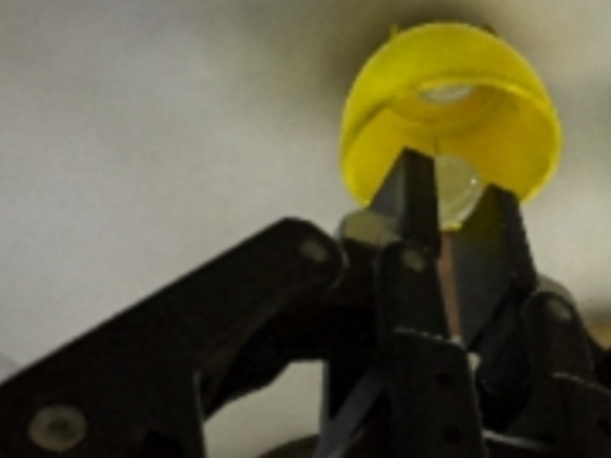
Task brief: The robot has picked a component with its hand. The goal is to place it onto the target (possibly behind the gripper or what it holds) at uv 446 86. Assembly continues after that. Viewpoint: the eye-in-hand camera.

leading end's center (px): (440, 186)
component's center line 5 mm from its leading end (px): (442, 198)
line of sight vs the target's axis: 42 degrees
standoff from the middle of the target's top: 36.2 mm
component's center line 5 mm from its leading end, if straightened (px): (443, 202)
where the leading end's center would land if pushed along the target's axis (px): (425, 89)
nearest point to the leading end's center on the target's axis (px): (465, 182)
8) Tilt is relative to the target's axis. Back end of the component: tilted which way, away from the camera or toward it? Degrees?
Toward the camera, 15°
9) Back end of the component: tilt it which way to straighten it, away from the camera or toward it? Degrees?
Away from the camera, 15°
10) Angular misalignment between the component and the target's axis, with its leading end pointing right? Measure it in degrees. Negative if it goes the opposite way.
1
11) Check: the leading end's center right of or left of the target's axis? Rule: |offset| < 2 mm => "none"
left
